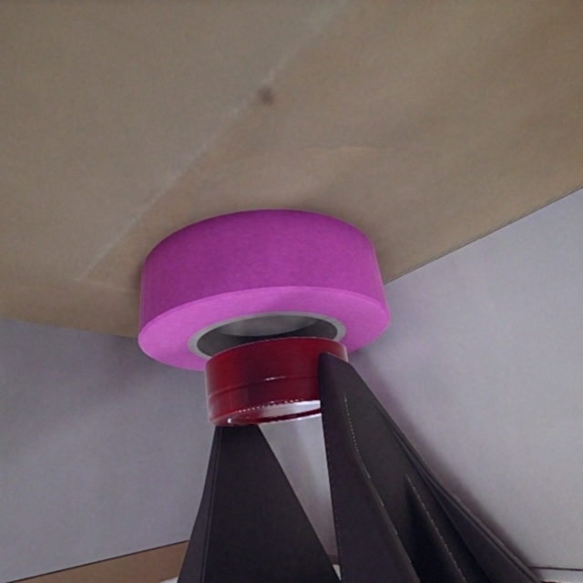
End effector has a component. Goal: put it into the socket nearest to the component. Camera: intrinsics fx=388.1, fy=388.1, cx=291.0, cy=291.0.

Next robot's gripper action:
Move the component 2.0 mm left and 2.4 mm farther from the camera. Then guide it straight in.
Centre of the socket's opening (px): (268, 341)
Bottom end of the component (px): (276, 359)
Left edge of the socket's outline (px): (197, 349)
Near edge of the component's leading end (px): (274, 338)
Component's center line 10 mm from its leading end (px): (279, 391)
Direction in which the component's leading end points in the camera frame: [-0.13, -0.90, 0.41]
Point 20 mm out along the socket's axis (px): (273, 403)
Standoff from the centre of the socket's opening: 7.0 mm
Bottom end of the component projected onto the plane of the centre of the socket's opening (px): (274, 338)
